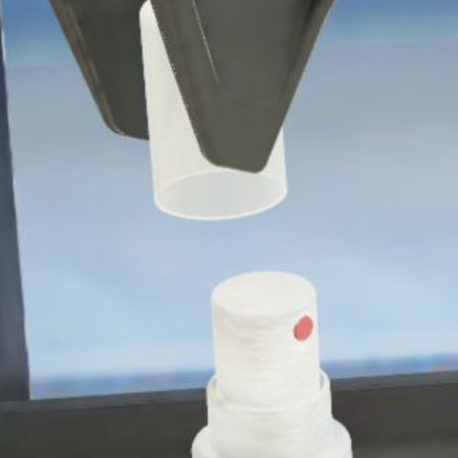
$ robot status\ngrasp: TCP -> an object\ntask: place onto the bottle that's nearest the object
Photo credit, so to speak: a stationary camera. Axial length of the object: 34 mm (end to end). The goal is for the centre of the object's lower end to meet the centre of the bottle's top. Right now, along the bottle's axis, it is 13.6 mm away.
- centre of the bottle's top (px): [263, 290]
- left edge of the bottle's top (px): [210, 293]
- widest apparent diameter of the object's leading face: 133 px
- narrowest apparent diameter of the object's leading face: 49 px
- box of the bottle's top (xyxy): [211, 269, 315, 312]
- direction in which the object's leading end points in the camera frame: [0.06, 0.92, 0.38]
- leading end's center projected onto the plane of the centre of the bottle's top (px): [225, 269]

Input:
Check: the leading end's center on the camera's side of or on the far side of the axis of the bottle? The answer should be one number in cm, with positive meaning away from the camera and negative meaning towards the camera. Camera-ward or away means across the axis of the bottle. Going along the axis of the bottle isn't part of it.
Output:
+0.97

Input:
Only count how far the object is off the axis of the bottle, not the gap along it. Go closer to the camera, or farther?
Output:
Closer.
